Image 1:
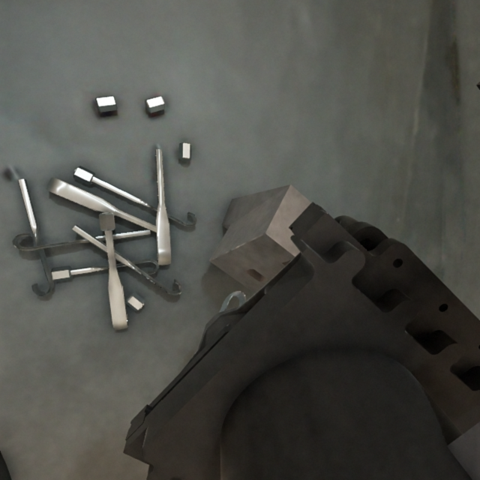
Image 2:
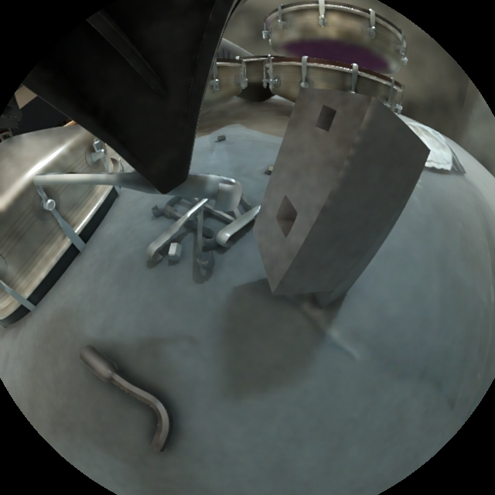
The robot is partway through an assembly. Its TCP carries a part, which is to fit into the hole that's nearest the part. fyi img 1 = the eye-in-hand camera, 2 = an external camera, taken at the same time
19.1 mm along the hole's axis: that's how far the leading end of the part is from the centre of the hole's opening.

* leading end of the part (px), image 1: [240, 293]
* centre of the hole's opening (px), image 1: [256, 275]
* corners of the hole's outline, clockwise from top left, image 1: [244, 271], [252, 268], [268, 280], [259, 282]
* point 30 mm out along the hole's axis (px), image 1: [238, 312]
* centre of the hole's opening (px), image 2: [285, 215]
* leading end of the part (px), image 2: [239, 196]
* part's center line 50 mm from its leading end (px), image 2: [114, 182]
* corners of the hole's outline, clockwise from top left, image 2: [284, 193], [298, 214], [286, 239], [275, 217]
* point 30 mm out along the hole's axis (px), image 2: [211, 208]
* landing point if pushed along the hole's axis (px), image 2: [283, 202]
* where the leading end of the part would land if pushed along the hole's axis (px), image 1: [251, 270]

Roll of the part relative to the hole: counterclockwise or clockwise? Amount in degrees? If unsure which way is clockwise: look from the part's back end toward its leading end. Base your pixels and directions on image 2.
counterclockwise, 9.3°

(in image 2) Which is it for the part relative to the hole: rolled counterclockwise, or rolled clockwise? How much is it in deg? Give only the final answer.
counterclockwise, 9.3°

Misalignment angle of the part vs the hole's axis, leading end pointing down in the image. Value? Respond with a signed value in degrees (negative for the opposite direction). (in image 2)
2.7

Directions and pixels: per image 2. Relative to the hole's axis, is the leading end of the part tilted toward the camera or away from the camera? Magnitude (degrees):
away, 0.7°

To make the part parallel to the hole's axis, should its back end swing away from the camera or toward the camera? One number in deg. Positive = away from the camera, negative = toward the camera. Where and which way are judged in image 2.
0.7

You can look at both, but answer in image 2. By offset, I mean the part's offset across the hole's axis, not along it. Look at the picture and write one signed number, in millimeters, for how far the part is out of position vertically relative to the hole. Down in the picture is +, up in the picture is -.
-6 mm

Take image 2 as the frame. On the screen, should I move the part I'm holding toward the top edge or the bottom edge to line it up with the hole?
bottom

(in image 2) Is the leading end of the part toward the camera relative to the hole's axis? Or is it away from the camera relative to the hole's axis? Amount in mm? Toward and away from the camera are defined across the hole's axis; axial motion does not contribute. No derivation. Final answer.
away, 4 mm

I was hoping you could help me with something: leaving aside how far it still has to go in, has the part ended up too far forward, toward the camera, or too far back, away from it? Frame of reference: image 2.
back
